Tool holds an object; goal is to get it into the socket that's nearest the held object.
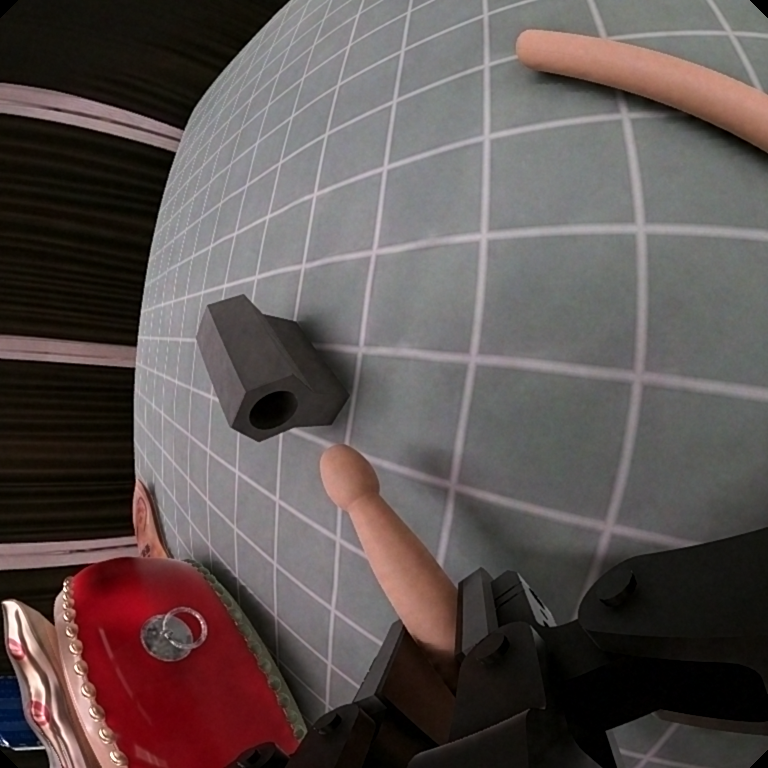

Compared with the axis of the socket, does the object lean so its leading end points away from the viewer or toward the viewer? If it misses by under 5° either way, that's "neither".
neither
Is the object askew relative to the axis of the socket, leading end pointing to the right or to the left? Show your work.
Leading end at (332, 449)
50 mm back along its center line: (431, 607)
If it were straight, that would be at (440, 601)
The difference has a component of 11.0 px to the left
At about 4.25 px/mm, that's 11.0 / 4.25 = 2.6 mm
Its back end leans asin(2.6 / 50) = 3° that way, so its leading end points to the right
=> Right
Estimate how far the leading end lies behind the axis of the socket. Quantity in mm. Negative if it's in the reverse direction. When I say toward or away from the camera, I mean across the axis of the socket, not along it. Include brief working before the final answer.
Leading end at (332, 449), socket at (274, 411)
Gap along the axis ≈ 28.6 mm
Pushed straight in, it lands at (290, 383)
Its miss has a component of 15.5 px toward the viewer
Scale that way ≈ 1.91 px/mm
Offset = 15.5 / 1.91 = 8.1 mm
=> -8.1
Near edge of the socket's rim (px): (264, 396)
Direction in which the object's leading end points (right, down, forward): [-0.51, -0.68, 0.53]
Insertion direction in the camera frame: [-0.55, -0.65, 0.52]
